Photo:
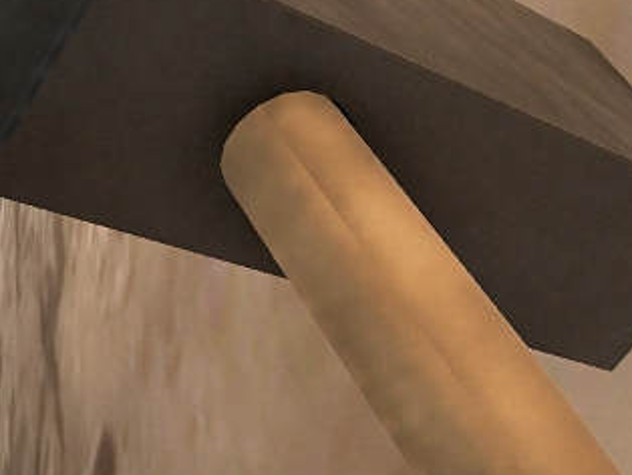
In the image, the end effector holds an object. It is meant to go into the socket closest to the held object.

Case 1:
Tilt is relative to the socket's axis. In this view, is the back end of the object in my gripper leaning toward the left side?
No
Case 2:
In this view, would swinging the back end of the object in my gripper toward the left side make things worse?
No
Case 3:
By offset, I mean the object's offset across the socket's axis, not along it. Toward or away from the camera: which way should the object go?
Away from the camera
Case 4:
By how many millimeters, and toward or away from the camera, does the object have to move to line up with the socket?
3.2 mm away from the camera.
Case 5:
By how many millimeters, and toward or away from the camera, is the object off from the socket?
3.2 mm toward the camera.
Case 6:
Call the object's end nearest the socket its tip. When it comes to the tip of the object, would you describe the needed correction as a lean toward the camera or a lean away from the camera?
Away
